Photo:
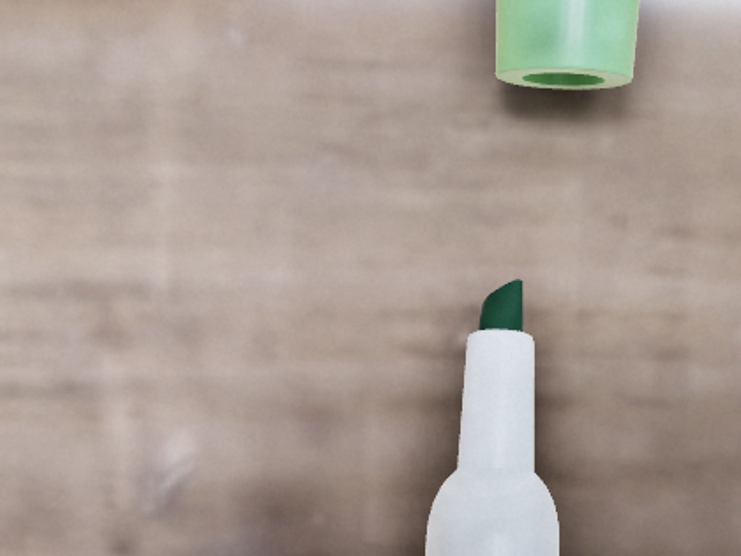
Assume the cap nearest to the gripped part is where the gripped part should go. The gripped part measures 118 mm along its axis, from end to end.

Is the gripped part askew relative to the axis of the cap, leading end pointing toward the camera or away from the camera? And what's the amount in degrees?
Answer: 12° away

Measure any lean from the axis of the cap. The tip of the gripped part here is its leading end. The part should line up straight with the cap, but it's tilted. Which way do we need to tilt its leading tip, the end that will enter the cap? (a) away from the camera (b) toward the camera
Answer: b

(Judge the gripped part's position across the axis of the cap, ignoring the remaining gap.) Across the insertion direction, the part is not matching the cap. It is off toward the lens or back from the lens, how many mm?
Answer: Back from the lens, 2.6 mm.

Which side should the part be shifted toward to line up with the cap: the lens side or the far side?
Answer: the lens side
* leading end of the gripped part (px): (509, 279)
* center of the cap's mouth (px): (563, 79)
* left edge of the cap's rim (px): (521, 77)
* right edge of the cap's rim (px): (605, 80)
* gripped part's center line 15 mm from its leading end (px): (505, 404)
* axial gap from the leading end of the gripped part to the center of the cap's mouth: 22.8 mm
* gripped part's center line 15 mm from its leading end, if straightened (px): (504, 404)
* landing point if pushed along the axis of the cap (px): (519, 81)
